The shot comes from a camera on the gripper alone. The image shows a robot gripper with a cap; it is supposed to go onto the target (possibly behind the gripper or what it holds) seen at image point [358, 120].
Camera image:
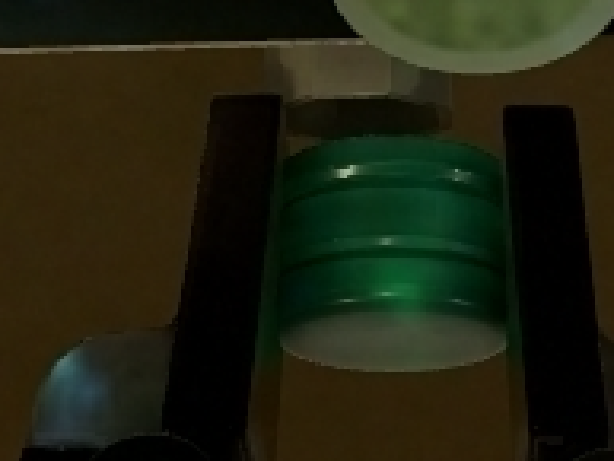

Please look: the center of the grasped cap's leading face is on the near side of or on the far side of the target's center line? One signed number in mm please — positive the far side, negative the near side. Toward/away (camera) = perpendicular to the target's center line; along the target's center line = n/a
4

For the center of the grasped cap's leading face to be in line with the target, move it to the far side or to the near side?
near side
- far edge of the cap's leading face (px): x=391, y=220
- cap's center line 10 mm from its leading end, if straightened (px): x=394, y=275
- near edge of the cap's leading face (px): x=393, y=130

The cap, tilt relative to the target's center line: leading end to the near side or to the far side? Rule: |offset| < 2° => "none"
far side
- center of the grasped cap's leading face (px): x=392, y=178

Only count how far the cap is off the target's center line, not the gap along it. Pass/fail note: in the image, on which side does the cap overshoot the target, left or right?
Right

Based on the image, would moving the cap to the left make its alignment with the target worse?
No
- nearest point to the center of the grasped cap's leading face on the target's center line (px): x=359, y=168
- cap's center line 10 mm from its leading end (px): x=391, y=271
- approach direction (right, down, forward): [0.00, -0.91, 0.41]
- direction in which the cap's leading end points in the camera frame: [0.03, -0.85, 0.52]

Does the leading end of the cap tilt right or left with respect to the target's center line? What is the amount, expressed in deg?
2° right

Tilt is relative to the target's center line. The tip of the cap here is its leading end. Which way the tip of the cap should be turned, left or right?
It should be turned to the left.
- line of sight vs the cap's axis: 69°
